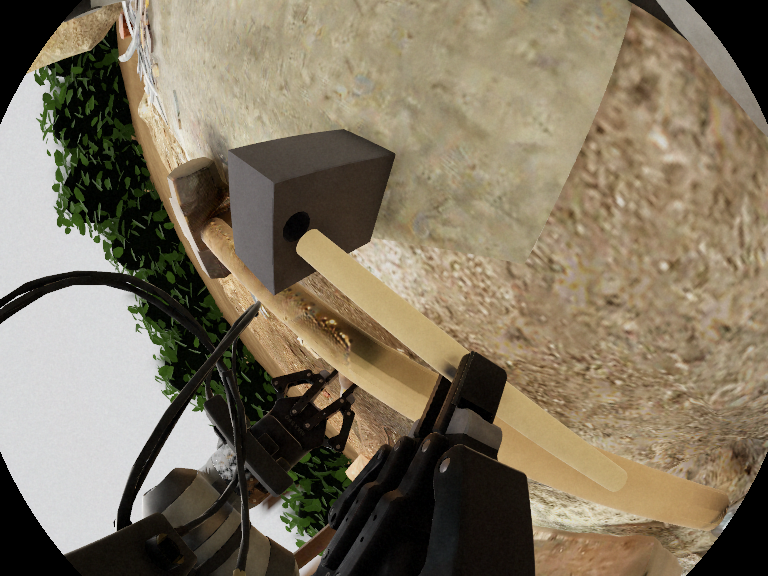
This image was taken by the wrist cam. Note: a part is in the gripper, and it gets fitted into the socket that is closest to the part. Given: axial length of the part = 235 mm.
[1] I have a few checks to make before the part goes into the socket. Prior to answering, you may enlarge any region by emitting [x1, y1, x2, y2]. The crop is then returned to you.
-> [280, 180, 420, 320]
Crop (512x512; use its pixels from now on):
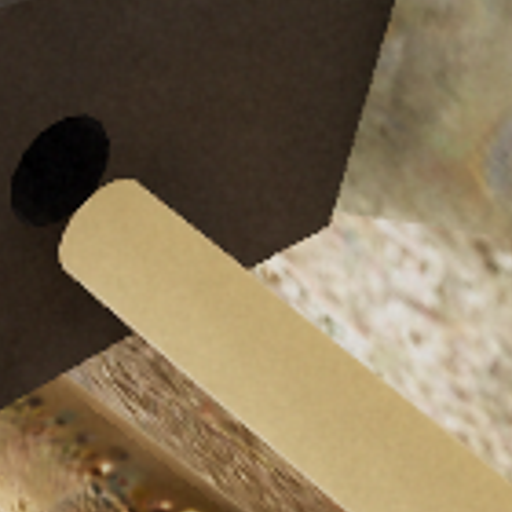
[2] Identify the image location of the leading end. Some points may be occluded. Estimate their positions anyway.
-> (91, 218)
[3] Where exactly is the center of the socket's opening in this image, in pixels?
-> (60, 172)
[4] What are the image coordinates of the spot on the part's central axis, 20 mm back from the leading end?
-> (211, 314)
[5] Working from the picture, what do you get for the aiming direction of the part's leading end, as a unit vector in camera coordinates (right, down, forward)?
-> [-0.78, -0.62, 0.07]
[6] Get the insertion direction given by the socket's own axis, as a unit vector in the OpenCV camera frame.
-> [-0.75, -0.59, 0.30]
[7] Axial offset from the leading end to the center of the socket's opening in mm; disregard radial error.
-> 3 mm
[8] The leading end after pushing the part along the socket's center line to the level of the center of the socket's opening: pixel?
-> (76, 205)
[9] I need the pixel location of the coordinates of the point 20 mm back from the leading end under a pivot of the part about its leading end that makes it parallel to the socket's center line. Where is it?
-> (199, 307)
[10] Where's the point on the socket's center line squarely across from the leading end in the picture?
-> (76, 184)
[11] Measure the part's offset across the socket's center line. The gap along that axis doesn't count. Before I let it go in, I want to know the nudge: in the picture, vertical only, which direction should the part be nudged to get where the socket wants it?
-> Up
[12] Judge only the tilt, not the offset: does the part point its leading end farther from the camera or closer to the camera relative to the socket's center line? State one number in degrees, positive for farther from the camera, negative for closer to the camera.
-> -13
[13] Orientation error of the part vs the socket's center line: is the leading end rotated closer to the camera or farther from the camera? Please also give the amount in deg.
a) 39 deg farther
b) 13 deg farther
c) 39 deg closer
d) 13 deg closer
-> d
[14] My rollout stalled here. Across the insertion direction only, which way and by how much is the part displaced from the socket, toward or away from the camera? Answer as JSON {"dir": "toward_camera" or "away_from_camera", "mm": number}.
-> {"dir": "away_from_camera", "mm": 7}
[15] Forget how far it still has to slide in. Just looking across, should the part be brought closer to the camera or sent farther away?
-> closer
